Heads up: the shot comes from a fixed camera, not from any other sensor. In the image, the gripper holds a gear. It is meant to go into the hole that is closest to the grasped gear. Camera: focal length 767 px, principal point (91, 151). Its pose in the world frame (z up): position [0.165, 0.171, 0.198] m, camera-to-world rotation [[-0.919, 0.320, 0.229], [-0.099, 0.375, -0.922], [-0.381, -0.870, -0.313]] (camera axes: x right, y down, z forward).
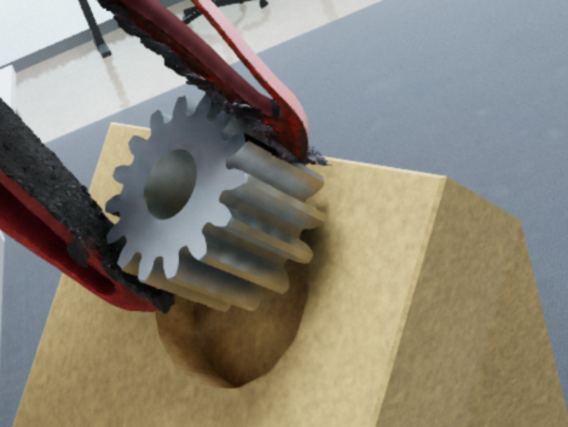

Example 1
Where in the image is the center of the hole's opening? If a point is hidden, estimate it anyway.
(224, 288)
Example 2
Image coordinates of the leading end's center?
(247, 220)
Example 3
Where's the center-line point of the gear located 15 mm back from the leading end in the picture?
(202, 199)
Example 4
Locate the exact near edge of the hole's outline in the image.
(302, 319)
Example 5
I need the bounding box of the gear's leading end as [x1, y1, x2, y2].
[181, 135, 326, 312]
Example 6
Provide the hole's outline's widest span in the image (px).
194
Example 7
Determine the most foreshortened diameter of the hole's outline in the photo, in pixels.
150
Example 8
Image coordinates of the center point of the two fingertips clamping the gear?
(234, 229)
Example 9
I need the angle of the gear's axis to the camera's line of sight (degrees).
45
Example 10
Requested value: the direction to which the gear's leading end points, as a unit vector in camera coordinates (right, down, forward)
[0.77, 0.35, 0.54]
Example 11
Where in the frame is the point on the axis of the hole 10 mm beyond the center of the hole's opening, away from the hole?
(196, 280)
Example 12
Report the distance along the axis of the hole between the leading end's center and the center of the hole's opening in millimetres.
4 mm
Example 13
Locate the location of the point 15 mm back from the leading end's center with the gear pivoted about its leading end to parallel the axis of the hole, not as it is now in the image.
(205, 204)
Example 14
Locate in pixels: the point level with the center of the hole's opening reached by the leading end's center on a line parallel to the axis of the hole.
(257, 224)
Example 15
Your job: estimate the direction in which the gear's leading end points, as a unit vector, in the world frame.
[-0.47, -0.44, -0.77]
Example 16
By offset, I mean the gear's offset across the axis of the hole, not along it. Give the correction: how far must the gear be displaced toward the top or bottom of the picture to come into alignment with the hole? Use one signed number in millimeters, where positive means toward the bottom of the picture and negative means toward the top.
+17 mm
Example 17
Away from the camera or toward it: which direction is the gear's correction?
Away from the camera.
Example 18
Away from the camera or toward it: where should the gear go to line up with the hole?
Away from it
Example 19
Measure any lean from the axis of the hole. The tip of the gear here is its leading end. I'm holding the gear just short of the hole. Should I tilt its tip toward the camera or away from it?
Away from the camera.
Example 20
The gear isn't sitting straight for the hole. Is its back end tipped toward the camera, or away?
Away
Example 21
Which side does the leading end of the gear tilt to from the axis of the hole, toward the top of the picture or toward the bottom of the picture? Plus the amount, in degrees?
3° down
